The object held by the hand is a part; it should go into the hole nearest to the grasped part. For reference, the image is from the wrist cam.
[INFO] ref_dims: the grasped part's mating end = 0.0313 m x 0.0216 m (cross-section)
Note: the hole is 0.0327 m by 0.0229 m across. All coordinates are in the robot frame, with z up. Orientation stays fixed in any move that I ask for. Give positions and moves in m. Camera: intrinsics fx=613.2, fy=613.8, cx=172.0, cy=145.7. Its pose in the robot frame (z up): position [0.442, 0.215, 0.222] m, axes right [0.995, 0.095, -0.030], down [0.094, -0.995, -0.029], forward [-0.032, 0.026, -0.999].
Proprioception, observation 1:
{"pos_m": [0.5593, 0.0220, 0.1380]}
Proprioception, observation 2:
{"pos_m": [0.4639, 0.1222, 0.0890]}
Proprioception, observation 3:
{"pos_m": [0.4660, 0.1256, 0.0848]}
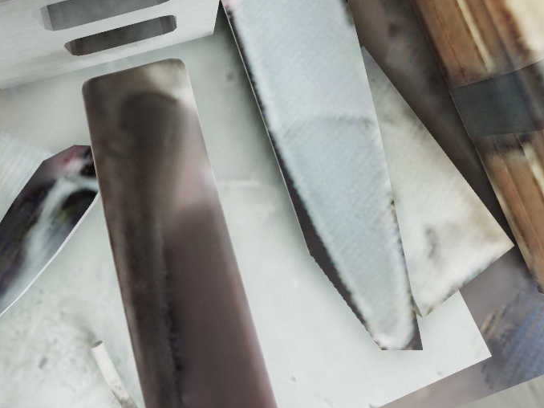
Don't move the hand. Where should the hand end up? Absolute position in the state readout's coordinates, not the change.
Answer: [0.4660, 0.1256, 0.0848]
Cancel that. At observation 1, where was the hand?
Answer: [0.5593, 0.0220, 0.1380]
